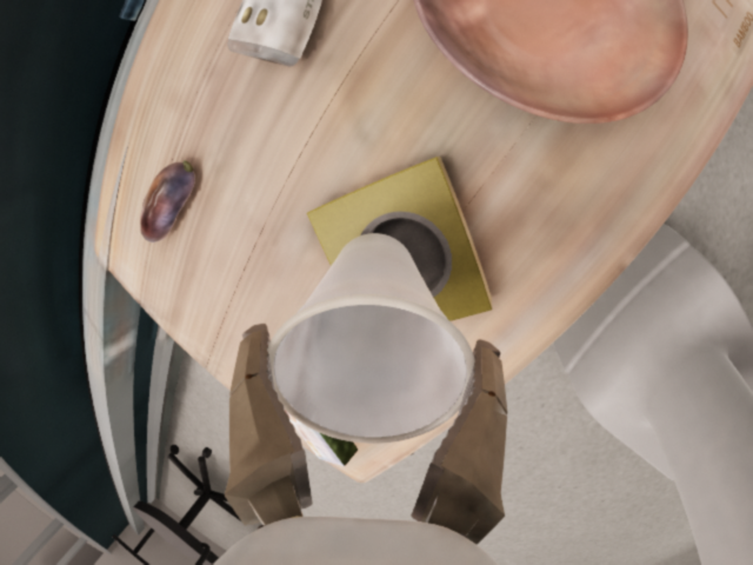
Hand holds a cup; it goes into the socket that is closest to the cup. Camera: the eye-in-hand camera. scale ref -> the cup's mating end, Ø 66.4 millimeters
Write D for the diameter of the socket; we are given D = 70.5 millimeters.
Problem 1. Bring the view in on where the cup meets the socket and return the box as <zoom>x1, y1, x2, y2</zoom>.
<zoom>220, 120, 580, 480</zoom>
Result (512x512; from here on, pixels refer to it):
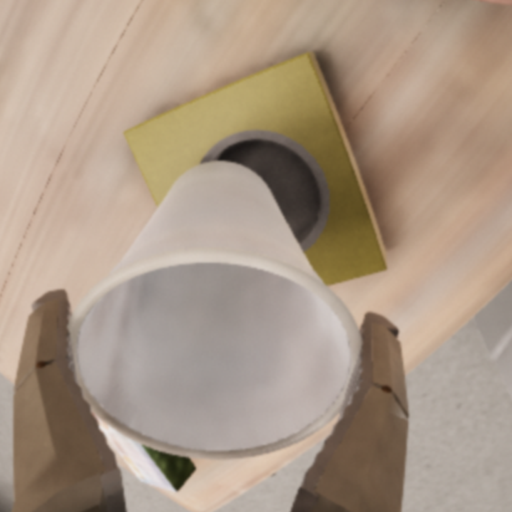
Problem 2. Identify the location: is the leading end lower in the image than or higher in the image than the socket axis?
lower
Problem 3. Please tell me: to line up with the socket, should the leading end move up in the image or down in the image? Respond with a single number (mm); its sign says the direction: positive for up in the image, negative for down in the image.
+5
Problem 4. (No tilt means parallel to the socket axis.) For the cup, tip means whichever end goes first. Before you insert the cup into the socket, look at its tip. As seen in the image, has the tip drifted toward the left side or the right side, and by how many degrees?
The left side, 15.3 degrees
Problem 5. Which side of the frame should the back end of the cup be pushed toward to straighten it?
Left
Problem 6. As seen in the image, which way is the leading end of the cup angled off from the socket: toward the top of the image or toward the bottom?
top
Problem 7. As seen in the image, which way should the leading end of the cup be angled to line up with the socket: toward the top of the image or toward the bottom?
bottom
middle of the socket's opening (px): (259, 199)
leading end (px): (220, 210)
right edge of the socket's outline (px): (320, 205)
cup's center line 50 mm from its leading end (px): (218, 258)
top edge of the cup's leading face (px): (220, 160)
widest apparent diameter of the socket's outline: 122 px
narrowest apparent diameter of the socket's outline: 112 px
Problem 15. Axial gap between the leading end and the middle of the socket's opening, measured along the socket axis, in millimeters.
Unclear at this size: probably 0 to 23 mm. A closer look would help.
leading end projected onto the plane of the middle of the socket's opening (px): (225, 204)
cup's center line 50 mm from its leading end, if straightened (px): (190, 244)
